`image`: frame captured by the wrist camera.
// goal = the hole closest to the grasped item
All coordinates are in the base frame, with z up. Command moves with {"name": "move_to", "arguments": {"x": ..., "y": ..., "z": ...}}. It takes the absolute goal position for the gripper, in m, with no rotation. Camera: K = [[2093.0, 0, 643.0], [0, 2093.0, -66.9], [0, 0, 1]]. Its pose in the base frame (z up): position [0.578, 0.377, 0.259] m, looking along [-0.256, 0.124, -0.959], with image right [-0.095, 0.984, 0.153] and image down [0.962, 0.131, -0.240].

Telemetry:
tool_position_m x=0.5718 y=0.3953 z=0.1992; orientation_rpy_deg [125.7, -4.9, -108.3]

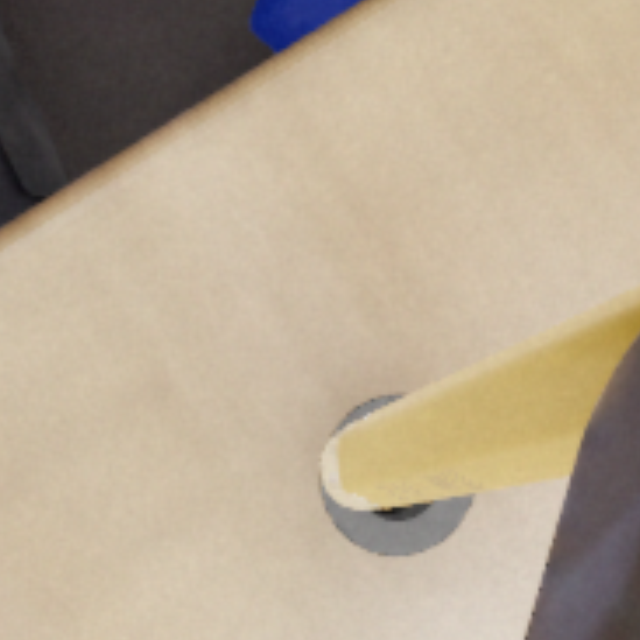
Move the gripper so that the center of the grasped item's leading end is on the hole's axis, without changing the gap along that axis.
{"name": "move_to", "arguments": {"x": 0.5723, "y": 0.4000, "z": 0.1992}}
